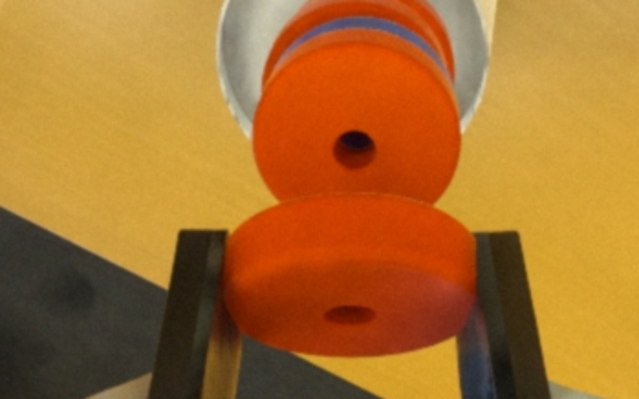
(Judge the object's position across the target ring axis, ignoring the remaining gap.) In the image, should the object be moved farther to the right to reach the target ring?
No
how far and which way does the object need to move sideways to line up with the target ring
1.6 mm left
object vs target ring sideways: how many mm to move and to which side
1.6 mm, left
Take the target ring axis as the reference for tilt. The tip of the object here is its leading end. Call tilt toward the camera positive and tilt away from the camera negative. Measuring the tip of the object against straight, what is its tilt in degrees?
+27°
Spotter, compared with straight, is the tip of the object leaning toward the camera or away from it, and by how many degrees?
Toward the camera, 27°
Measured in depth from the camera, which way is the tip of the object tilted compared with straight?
Toward the camera
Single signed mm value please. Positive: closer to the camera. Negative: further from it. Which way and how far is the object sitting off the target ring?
-1.7
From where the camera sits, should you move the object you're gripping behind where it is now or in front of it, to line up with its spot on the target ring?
In front
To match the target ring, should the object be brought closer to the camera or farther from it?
Closer
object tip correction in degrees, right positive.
6
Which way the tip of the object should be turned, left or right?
It should be turned to the right.
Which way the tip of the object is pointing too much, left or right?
It points too much to the left.
